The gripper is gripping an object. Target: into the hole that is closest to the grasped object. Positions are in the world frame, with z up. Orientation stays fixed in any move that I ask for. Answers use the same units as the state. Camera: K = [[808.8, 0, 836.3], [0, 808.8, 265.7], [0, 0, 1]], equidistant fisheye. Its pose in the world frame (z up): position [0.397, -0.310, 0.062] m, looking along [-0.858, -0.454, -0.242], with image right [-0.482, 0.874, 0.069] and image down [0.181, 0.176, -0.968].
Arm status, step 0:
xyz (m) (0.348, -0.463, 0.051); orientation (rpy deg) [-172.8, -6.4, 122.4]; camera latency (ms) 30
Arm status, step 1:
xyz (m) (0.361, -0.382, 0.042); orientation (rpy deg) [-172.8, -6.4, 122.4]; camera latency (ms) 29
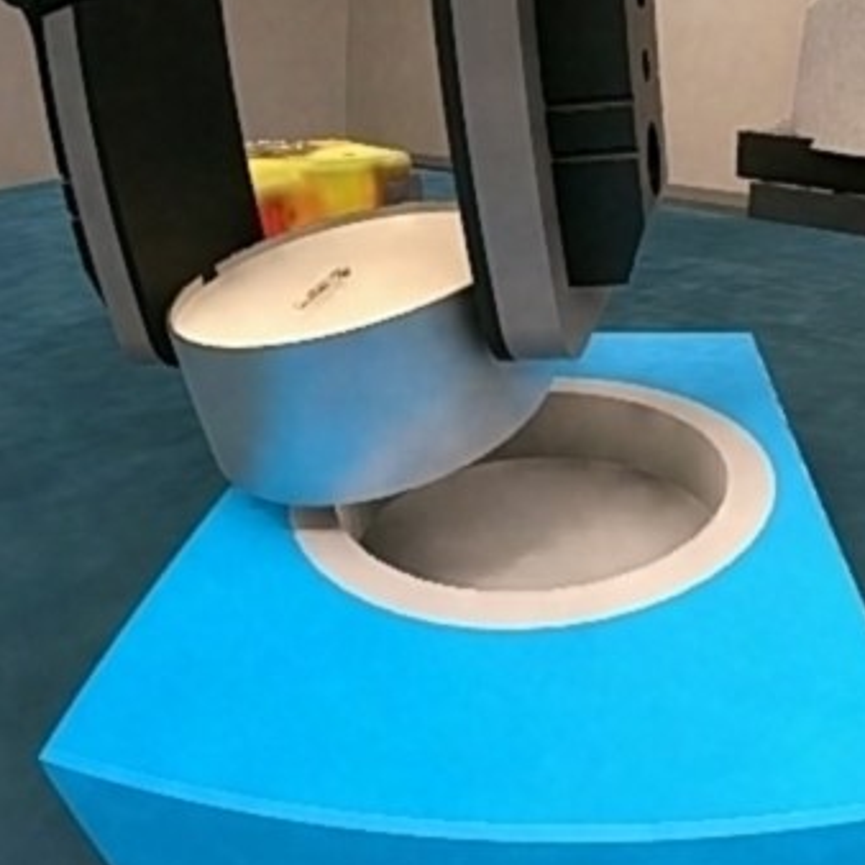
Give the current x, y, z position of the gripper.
(0.361, -0.382, 0.042)

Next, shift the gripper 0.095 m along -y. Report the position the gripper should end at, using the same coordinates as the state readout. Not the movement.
(0.361, -0.477, 0.042)

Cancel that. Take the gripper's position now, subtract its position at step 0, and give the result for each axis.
(0.013, 0.081, -0.009)
